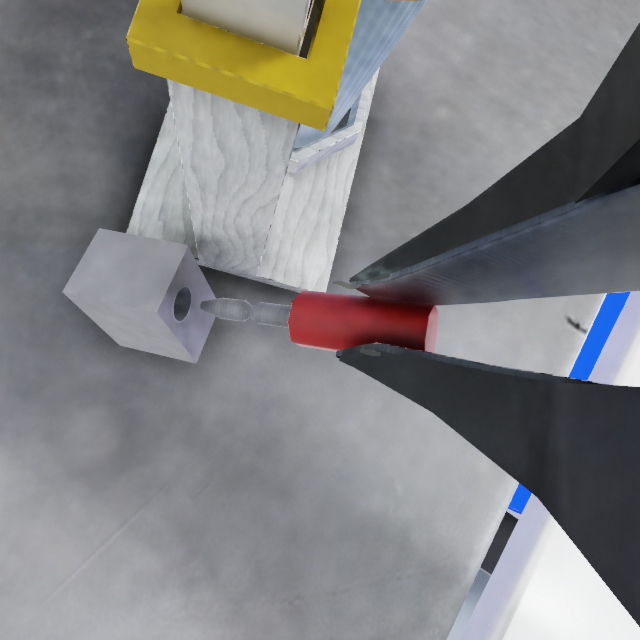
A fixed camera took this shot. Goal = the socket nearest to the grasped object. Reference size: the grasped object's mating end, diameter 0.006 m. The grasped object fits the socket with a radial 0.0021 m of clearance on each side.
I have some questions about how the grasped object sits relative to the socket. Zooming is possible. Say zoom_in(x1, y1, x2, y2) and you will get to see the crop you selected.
zoom_in(140, 220, 300, 380)
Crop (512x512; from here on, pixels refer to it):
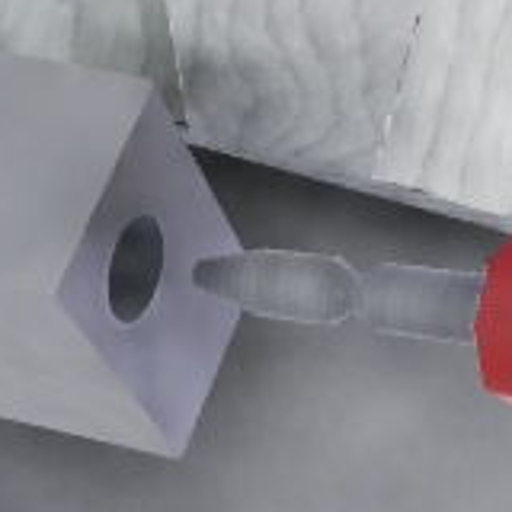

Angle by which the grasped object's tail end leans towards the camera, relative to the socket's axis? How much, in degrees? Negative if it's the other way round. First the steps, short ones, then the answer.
If it were straight, the grasped object would be seen about 65° from end-on
It's seen about 52° from end-on
Its tail end leans 65 - 52 = 13° towards the camera, so its leading end points away from the camera
So: 13

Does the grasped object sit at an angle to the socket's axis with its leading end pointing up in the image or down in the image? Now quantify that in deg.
down, 4°

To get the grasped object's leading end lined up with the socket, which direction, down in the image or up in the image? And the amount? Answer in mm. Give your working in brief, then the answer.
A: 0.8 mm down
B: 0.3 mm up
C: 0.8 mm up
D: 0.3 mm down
Leading end at (199, 274), socket at (136, 269)
Gap along the axis ≈ 6.2 mm
Pushed straight in, it lands at (138, 260)
Its miss has a component of 8.3 px up in the image
Scale that way ≈ 10.87 px/mm
Offset = 8.3 / 10.87 = 0.8 mm
So: A
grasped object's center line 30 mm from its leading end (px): (490, 311)
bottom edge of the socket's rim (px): (124, 323)
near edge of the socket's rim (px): (110, 263)
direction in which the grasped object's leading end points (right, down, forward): [-0.91, -0.12, 0.40]
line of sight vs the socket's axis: 63°
